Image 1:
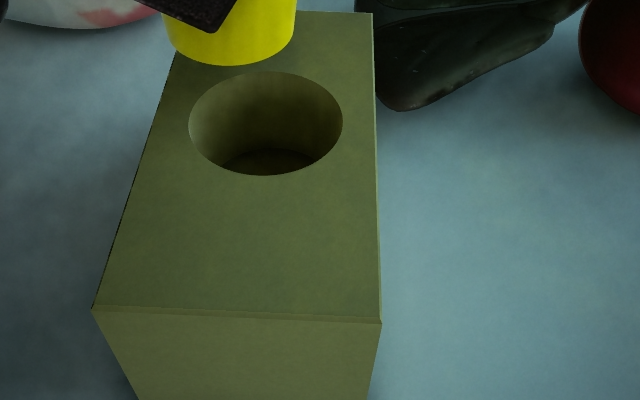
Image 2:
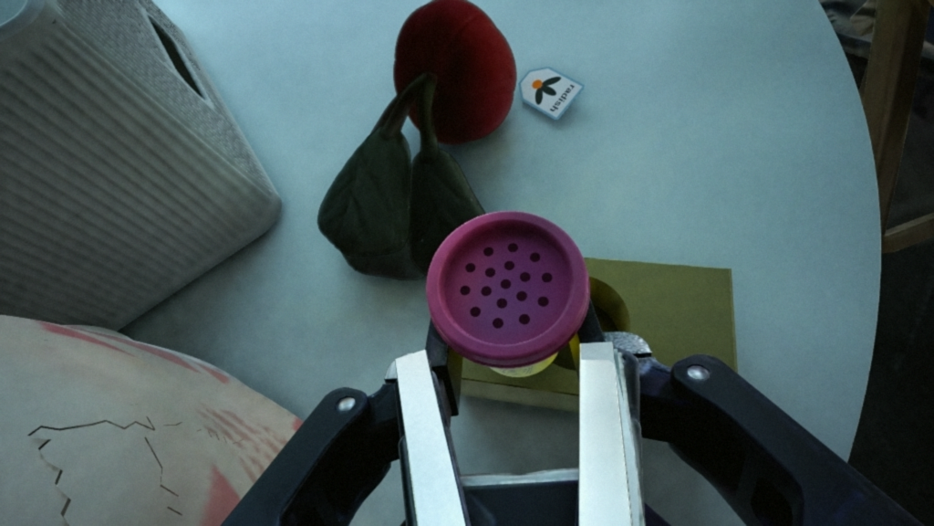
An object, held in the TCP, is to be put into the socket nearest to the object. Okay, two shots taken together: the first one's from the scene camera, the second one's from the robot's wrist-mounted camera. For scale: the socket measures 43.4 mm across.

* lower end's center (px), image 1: [230, 27]
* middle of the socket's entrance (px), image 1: [266, 119]
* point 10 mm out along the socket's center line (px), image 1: [264, 91]
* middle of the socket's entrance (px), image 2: [578, 320]
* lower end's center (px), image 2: [517, 332]
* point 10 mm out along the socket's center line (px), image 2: [579, 313]
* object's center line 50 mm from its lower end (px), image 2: [505, 285]
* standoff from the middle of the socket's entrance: 13 mm
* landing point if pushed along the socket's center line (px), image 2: [519, 341]
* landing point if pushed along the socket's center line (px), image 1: [234, 64]

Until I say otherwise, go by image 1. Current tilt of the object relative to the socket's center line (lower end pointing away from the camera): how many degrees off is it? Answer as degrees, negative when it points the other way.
0

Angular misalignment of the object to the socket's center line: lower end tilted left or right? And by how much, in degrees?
left, 1°

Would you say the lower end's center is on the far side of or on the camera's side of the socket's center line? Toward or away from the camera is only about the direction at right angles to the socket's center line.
far side

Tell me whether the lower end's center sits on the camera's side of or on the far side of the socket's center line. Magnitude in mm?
far side, 26 mm

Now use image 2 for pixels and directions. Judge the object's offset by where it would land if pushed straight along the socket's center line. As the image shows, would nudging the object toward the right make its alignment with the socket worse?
No

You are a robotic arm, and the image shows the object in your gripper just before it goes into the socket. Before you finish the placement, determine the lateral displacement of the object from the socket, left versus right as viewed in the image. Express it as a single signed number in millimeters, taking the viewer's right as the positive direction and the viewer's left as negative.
-26 mm
